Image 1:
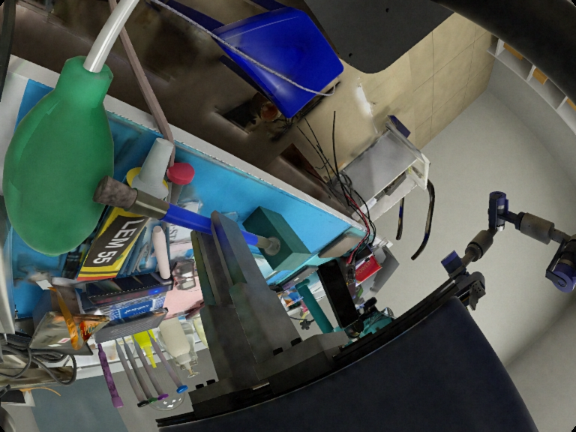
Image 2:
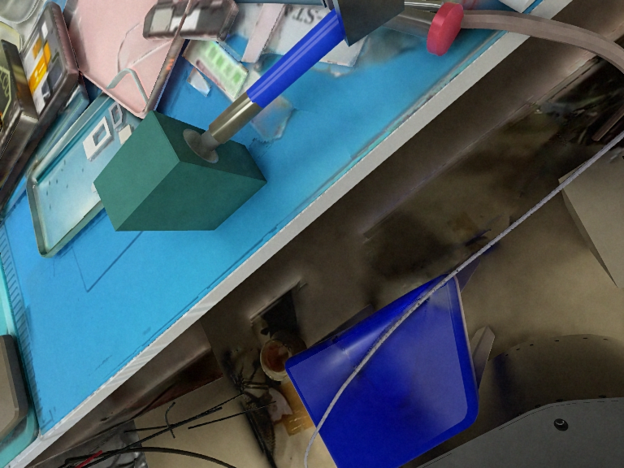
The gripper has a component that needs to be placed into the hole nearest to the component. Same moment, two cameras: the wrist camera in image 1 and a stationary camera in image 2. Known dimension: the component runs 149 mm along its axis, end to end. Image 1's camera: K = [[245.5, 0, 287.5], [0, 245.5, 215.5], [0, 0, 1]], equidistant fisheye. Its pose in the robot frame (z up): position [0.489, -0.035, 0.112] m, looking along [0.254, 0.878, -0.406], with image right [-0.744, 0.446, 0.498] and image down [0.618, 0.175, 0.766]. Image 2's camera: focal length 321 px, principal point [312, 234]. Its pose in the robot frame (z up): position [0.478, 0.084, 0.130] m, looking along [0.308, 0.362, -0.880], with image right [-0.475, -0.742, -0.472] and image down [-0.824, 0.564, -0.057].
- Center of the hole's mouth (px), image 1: [271, 246]
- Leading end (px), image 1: [268, 244]
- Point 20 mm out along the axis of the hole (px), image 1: [258, 244]
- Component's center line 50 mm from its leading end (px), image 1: [236, 234]
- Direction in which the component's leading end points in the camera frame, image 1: [0.36, 0.23, 0.90]
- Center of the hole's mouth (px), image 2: [201, 145]
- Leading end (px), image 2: [207, 142]
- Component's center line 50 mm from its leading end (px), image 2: [303, 56]
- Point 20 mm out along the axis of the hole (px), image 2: [234, 110]
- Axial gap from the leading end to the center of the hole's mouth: 1.8 mm
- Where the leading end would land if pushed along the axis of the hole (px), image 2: [204, 145]
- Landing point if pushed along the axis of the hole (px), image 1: [269, 244]
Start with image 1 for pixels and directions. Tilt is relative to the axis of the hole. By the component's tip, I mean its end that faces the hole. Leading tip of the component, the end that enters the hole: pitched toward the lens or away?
Away
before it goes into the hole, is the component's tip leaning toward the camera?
no
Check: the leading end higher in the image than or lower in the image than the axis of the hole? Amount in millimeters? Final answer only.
Higher, 0.9 mm
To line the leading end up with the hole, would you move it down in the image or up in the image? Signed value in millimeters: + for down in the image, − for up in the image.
0.9
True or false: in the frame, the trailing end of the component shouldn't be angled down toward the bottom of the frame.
False
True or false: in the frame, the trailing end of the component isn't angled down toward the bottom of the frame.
True
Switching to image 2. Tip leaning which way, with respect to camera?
Away from the camera.
